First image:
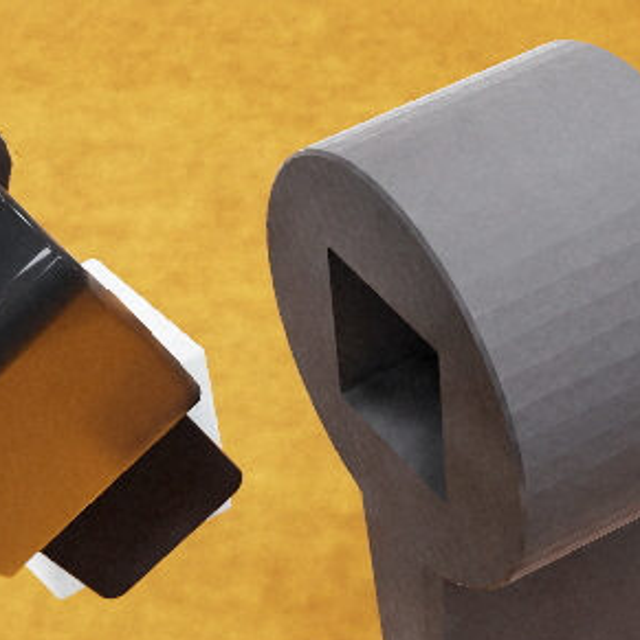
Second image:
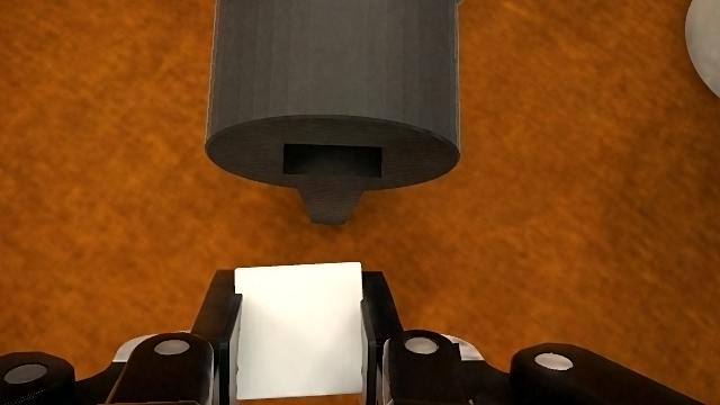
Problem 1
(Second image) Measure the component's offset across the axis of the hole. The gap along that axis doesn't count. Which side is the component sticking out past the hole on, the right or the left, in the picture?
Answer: left
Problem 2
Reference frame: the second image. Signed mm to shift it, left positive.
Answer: -6 mm
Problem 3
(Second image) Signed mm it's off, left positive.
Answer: 6 mm
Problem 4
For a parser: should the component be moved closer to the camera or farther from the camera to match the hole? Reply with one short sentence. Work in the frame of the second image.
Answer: It should be moved farther from the camera.
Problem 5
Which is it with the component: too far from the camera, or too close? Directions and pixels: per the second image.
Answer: Too close to the camera, 9 mm.
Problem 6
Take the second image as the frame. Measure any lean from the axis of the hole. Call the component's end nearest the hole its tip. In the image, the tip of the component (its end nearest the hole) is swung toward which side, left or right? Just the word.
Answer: left
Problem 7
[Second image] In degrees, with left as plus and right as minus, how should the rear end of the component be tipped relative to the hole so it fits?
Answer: +4°
